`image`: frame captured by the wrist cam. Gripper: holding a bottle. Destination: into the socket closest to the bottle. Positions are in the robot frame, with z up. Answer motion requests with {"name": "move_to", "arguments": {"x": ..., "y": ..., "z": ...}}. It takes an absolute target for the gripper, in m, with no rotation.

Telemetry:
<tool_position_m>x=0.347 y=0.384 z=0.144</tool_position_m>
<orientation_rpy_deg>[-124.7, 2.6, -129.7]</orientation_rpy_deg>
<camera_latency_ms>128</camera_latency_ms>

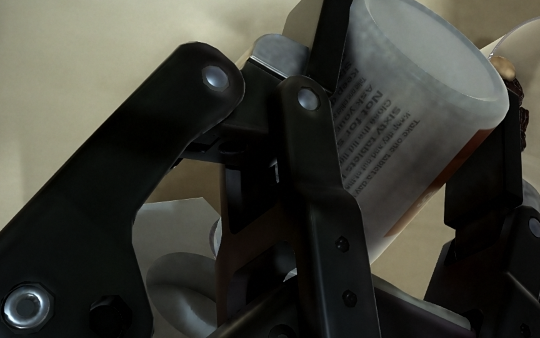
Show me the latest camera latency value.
128 ms
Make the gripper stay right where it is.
{"name": "move_to", "arguments": {"x": 0.347, "y": 0.384, "z": 0.144}}
